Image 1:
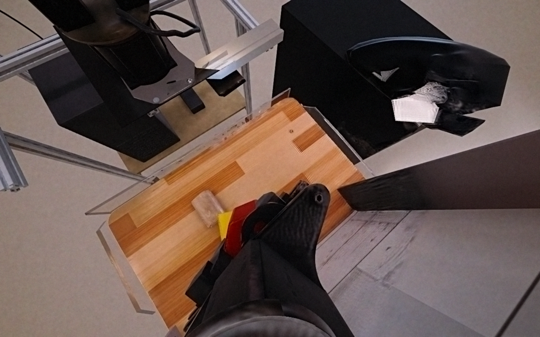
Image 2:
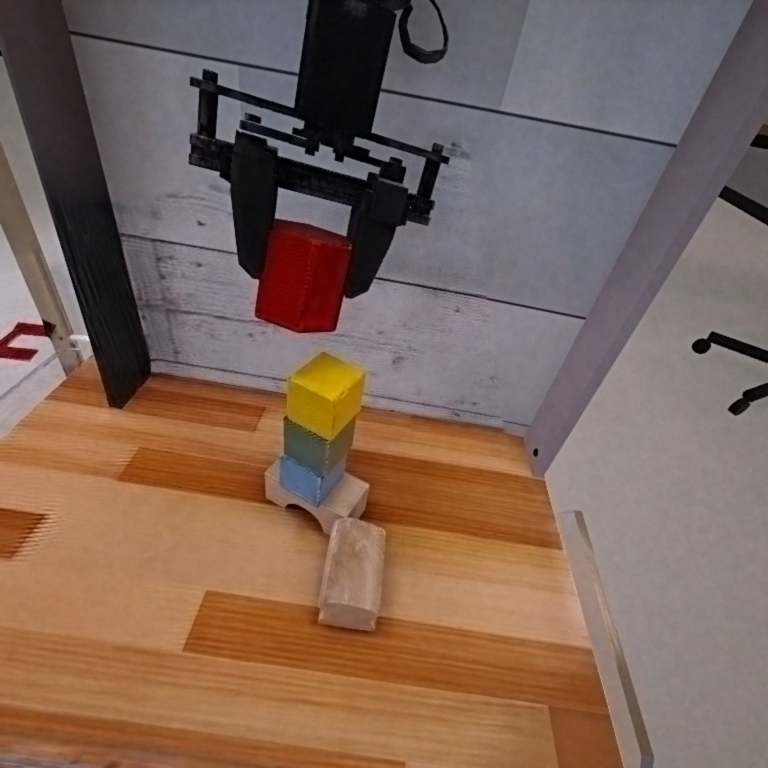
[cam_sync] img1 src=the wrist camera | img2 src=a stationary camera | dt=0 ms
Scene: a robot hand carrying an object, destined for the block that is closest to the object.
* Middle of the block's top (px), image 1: (232, 225)
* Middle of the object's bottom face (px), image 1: (252, 222)
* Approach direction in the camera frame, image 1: [-0.06, 0.25, 0.97]
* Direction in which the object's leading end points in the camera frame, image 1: [-0.13, -0.01, 0.99]
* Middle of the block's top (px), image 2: (328, 373)
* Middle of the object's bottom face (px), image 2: (295, 317)
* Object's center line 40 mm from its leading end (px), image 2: (311, 233)
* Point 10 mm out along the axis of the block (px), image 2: (329, 357)
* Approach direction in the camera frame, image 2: [-0.15, 0.75, 0.64]
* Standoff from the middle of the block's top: 23.8 mm
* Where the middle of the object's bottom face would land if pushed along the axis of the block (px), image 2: (294, 356)
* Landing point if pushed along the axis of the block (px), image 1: (253, 221)
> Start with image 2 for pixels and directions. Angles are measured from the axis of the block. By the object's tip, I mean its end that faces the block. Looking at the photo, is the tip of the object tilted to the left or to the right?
To the left.
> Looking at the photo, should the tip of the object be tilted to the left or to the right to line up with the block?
To the right.
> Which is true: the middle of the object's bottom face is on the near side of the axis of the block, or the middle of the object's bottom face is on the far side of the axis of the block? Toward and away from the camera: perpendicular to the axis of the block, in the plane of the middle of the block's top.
Far side
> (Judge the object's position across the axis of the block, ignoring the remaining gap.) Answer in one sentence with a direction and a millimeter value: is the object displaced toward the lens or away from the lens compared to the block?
It is displaced 12.7 mm away from the lens.
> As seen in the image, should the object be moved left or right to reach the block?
Right
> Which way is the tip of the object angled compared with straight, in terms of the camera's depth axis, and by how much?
Toward the camera, 13°
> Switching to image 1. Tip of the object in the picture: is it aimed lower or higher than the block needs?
higher
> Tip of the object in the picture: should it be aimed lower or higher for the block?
lower
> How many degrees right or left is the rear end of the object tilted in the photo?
4° right.
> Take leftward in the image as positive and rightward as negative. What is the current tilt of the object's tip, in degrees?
4°
